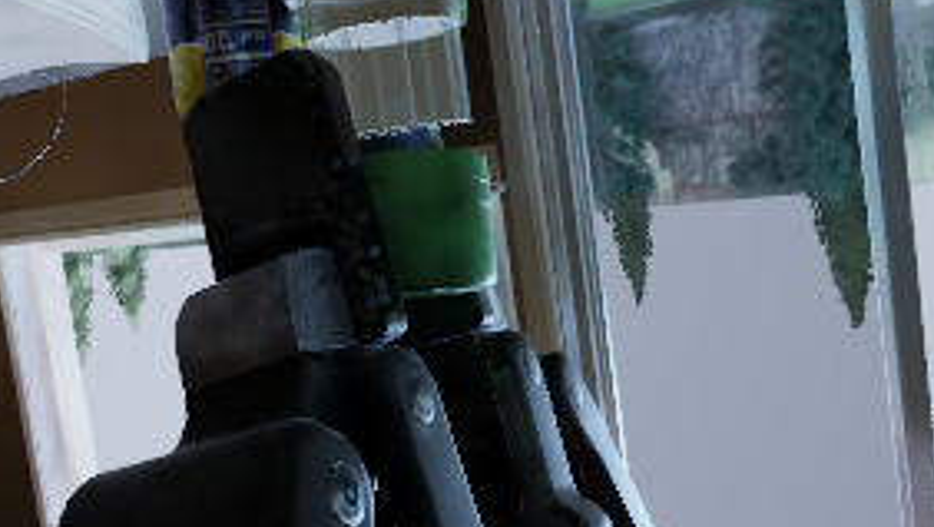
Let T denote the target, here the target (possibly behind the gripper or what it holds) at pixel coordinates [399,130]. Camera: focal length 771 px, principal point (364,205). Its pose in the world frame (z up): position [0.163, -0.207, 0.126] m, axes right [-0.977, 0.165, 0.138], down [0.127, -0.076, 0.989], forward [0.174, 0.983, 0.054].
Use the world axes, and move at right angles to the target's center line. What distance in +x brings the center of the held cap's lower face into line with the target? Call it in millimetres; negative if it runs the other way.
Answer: -1.6

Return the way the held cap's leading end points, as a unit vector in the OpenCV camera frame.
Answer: [-0.09, -0.98, 0.15]

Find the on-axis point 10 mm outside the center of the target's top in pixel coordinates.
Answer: (408,201)

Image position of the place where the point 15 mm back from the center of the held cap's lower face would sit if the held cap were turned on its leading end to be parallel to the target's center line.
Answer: (406,277)

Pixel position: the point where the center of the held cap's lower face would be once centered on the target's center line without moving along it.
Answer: (404,168)

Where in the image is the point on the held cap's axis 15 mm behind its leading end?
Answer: (403,278)

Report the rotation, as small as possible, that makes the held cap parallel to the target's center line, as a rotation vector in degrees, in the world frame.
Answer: [-12, 0, 0]

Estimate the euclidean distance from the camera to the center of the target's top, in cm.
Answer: 10.7 cm

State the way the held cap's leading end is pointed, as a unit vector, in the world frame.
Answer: [-0.01, 0.21, -0.98]

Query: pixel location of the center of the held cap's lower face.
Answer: (392,170)

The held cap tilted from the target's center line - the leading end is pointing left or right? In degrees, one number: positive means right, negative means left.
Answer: +2

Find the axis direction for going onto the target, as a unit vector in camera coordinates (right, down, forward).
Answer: [-0.14, -0.99, -0.05]

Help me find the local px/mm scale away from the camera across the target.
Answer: 0.3

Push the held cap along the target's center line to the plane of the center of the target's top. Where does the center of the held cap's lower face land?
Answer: (386,131)

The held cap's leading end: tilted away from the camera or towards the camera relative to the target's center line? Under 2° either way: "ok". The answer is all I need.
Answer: Away

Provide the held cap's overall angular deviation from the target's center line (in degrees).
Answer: 12°
